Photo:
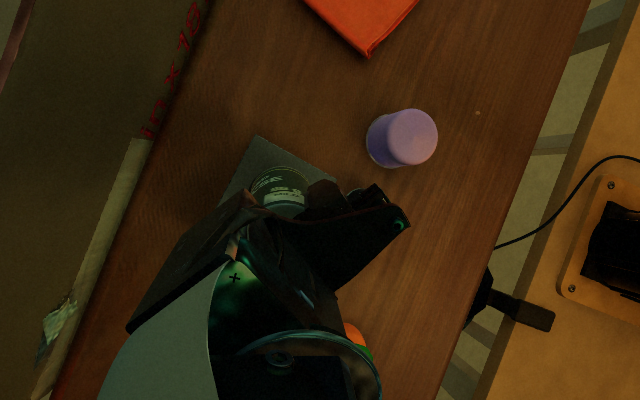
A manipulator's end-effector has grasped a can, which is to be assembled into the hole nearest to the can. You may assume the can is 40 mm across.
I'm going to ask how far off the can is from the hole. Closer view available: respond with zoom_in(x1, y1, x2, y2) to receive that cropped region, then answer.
zoom_in(220, 130, 350, 260)
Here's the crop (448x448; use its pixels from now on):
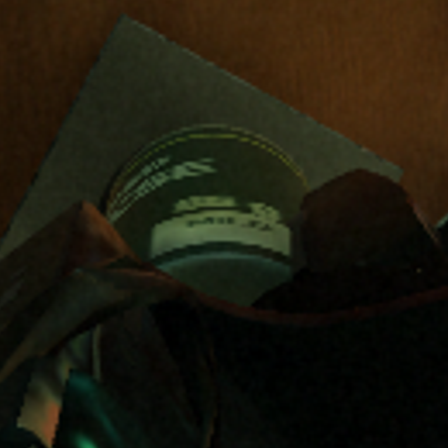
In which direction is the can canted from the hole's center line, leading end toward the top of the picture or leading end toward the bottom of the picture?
up
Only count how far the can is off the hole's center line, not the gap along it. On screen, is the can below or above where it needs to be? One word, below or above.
above
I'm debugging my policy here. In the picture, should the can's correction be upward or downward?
Downward
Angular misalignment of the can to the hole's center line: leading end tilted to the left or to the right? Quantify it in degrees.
right, 6°
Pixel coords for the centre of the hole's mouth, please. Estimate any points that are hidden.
(195, 230)
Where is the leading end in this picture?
(212, 227)
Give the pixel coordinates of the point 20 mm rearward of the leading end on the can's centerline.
(214, 261)
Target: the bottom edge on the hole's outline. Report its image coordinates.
(196, 328)
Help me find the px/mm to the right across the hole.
4.8
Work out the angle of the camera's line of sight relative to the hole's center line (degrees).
7°
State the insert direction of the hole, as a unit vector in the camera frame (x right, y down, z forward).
[-0.22, -0.07, 0.97]
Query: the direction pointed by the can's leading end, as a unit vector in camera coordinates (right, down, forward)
[-0.12, -0.31, 0.94]
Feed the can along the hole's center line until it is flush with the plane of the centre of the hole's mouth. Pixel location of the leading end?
(199, 220)
